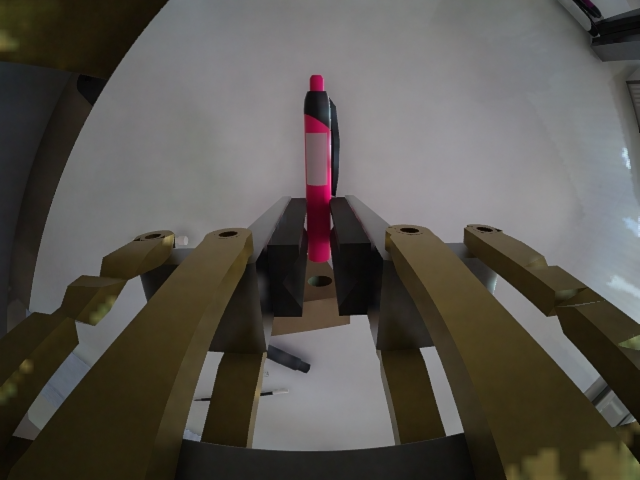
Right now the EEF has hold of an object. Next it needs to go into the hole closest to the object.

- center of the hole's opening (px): (320, 280)
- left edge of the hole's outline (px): (307, 281)
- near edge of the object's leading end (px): (319, 262)
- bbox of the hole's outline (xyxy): [307, 275, 332, 286]
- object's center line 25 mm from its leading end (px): (318, 208)
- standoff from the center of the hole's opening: 14 mm
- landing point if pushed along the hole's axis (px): (320, 282)
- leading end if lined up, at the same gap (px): (319, 255)
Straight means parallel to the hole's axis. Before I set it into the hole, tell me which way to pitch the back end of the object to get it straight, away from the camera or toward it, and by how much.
Away from the camera by 6°
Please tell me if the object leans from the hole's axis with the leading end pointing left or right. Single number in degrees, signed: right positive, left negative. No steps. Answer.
-1
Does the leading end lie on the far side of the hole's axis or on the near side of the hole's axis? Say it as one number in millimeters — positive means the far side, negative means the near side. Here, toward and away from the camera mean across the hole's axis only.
-2
